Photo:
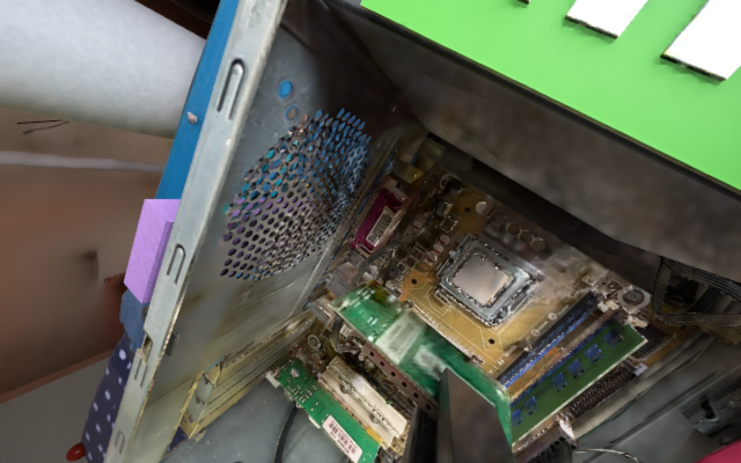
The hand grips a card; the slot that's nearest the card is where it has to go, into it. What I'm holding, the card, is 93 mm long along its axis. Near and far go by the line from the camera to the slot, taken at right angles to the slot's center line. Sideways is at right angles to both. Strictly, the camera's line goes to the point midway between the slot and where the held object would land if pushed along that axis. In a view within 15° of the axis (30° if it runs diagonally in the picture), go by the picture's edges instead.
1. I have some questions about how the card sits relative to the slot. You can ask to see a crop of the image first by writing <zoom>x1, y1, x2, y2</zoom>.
<zoom>110, 63, 510, 463</zoom>
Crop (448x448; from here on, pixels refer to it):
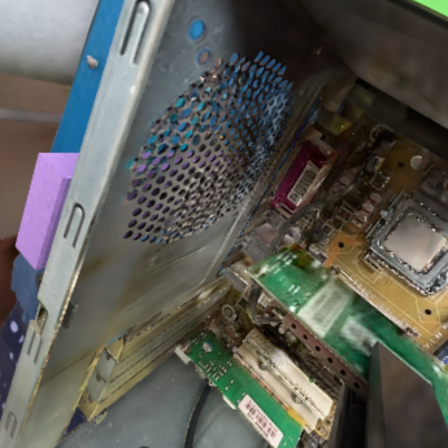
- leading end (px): (269,259)
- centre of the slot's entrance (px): (184,193)
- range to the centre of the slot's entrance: 17.3 cm
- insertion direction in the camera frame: [-0.77, -0.58, 0.26]
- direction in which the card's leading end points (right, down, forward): [-0.76, -0.56, 0.33]
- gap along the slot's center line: 61.7 mm
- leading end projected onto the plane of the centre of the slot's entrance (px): (186,188)
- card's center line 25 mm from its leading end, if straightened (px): (308,293)

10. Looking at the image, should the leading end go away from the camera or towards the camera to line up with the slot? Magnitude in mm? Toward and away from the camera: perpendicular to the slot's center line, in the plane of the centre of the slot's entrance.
1.8 mm away

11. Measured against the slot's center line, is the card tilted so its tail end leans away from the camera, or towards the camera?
towards

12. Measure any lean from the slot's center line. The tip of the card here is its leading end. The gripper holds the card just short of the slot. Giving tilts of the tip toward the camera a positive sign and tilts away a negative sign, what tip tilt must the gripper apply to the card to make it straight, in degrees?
+4°

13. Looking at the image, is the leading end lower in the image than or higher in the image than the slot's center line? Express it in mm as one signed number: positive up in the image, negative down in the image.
2.7

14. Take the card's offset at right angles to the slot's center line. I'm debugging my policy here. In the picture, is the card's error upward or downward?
Upward
